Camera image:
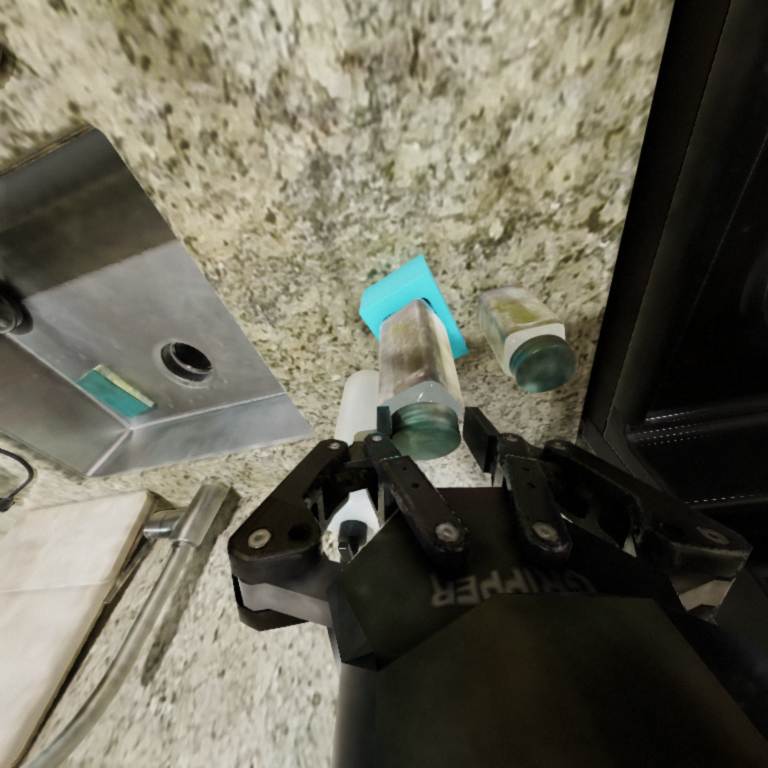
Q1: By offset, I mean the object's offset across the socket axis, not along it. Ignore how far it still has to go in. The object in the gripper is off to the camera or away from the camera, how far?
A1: To the camera, 6.2 mm.
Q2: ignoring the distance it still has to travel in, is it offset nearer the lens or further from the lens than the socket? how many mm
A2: nearer the lens, 6.2 mm
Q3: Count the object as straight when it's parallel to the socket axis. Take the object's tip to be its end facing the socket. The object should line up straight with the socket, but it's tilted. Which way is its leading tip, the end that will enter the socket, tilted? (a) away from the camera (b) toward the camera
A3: b
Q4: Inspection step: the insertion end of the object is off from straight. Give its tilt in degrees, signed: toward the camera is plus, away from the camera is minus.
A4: 9°
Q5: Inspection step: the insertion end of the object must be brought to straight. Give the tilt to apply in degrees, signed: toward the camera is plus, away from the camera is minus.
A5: -9°
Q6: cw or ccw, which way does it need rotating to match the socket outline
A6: cw
